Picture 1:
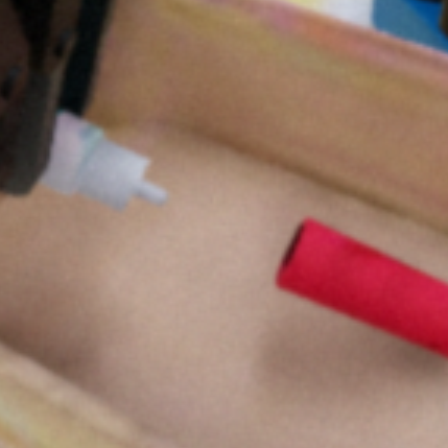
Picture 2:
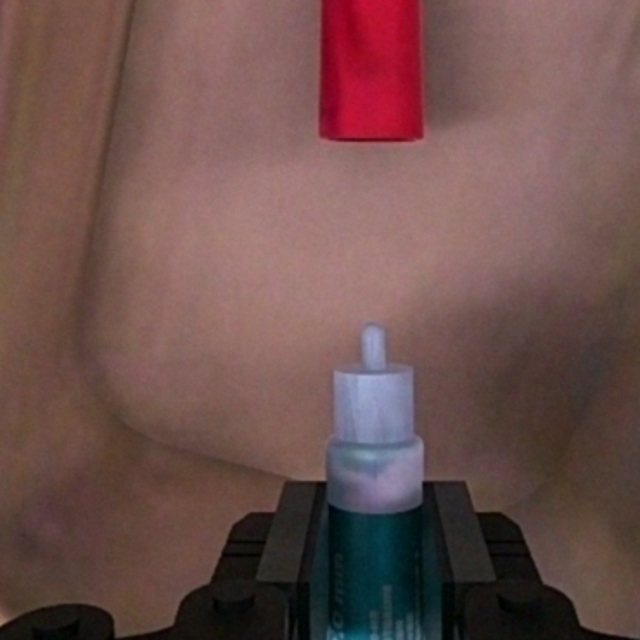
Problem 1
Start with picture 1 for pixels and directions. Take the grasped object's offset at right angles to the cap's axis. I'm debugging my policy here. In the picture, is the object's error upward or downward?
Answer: Downward
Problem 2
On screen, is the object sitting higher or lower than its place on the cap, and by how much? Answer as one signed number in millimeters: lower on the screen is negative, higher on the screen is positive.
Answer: -1.2 mm
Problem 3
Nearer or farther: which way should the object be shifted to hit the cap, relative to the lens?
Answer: Nearer
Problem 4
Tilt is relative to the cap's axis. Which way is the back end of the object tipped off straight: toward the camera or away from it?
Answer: The back end is tipped toward the camera.
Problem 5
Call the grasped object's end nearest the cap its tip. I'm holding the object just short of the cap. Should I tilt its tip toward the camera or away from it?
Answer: Toward the camera.
